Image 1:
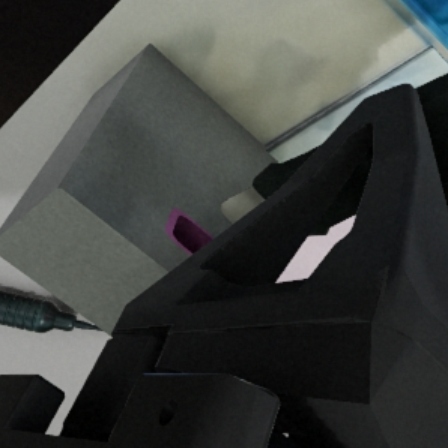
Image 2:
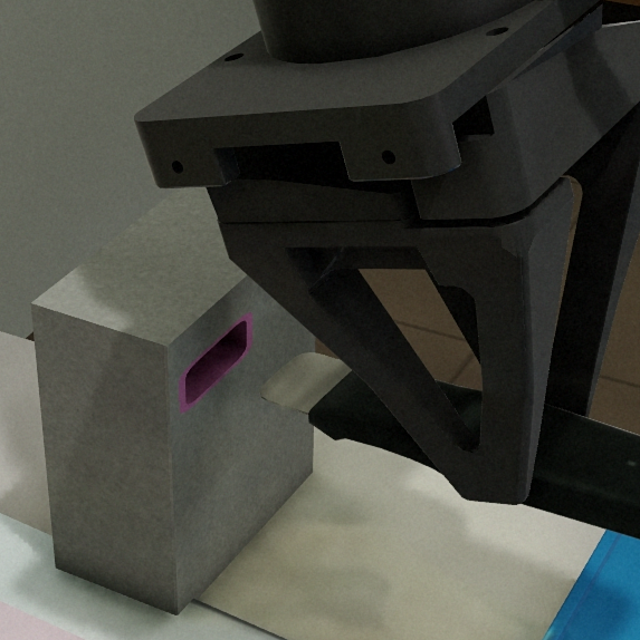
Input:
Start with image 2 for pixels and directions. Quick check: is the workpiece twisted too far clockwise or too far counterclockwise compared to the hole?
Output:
counterclockwise
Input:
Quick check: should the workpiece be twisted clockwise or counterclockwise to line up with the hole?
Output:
clockwise
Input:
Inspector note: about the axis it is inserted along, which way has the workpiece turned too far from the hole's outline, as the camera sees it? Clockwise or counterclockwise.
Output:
counterclockwise
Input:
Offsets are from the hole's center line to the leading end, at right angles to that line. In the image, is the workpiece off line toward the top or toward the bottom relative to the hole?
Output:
Toward the top
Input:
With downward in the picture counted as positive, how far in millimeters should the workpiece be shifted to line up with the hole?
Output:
+2.0 mm
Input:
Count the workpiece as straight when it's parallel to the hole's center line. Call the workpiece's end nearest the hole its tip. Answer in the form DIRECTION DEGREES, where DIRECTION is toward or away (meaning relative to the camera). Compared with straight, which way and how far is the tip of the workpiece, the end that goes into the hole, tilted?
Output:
away 6
